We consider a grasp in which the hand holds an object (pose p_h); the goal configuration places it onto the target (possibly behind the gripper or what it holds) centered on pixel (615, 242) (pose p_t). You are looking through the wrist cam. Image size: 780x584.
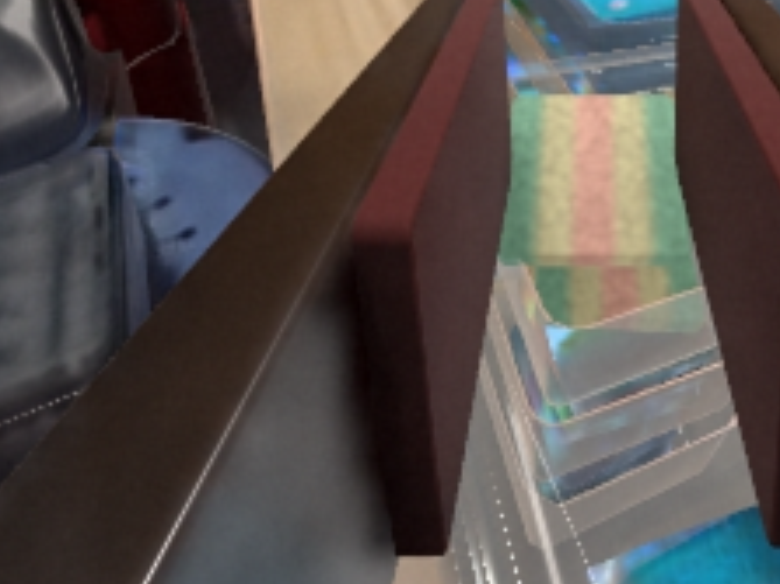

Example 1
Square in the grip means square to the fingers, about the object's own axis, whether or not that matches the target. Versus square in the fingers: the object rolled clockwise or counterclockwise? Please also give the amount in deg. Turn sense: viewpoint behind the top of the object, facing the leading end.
1° clockwise
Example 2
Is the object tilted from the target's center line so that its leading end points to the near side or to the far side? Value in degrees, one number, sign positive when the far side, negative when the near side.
14
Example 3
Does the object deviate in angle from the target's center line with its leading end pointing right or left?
right
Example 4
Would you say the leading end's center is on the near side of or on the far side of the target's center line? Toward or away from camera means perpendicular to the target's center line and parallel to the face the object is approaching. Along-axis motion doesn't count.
near side
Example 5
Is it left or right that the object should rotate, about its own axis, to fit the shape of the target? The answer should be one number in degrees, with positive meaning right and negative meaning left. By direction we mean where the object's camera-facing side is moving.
1
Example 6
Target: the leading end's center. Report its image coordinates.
[593, 179]
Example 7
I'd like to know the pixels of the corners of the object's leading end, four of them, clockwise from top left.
[514, 106], [672, 106], [691, 269], [497, 268]
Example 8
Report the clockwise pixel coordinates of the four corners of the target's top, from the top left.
[539, 177], [680, 185], [708, 322], [534, 314]
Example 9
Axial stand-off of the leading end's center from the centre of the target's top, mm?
14.1 mm
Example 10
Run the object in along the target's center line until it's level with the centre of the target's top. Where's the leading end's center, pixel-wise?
[581, 259]
